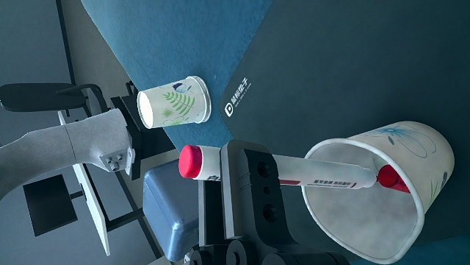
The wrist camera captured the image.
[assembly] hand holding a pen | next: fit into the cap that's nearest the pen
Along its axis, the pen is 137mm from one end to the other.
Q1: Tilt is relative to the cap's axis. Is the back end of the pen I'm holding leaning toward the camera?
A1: Yes.
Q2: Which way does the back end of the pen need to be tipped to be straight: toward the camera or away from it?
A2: The back end needs to be tipped away from the camera.
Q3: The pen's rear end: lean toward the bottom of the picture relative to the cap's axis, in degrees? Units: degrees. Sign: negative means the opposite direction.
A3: 5
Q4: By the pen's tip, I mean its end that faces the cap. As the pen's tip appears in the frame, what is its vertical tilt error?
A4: Tip tilted up
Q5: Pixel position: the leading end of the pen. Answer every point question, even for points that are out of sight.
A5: (378, 178)
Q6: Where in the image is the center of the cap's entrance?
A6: (387, 175)
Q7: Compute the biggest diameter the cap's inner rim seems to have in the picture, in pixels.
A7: 20 px
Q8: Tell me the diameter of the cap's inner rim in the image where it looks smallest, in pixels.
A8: 18 px
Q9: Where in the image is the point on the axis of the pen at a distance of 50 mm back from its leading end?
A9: (327, 174)
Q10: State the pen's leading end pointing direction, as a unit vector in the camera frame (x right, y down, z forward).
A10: [0.84, 0.14, 0.52]
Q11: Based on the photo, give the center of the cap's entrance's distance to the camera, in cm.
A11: 21.2 cm
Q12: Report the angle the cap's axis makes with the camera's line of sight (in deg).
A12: 40°
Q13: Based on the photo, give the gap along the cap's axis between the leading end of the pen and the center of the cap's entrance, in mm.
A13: 7 mm
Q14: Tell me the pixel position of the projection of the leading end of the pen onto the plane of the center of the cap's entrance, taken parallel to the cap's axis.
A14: (386, 181)
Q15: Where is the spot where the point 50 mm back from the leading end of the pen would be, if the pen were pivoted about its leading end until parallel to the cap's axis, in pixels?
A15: (317, 163)
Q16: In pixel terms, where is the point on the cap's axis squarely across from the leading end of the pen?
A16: (379, 173)
